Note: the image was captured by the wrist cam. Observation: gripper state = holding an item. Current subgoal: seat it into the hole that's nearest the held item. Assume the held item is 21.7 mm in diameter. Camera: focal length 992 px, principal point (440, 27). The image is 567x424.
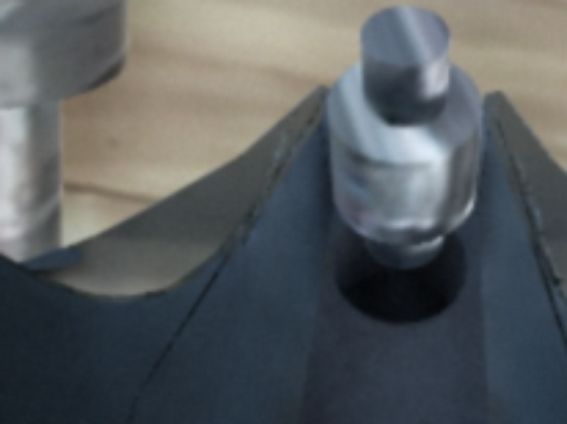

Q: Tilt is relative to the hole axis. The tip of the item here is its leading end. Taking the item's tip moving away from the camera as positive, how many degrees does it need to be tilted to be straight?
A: 2.4°
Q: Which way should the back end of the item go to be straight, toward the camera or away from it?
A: Toward the camera, by 2.4°.
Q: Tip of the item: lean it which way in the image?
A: Left
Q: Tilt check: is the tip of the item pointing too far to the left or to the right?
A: right
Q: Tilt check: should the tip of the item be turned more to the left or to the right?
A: left
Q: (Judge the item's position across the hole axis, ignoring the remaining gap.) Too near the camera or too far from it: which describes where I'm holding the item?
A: Too near the camera.
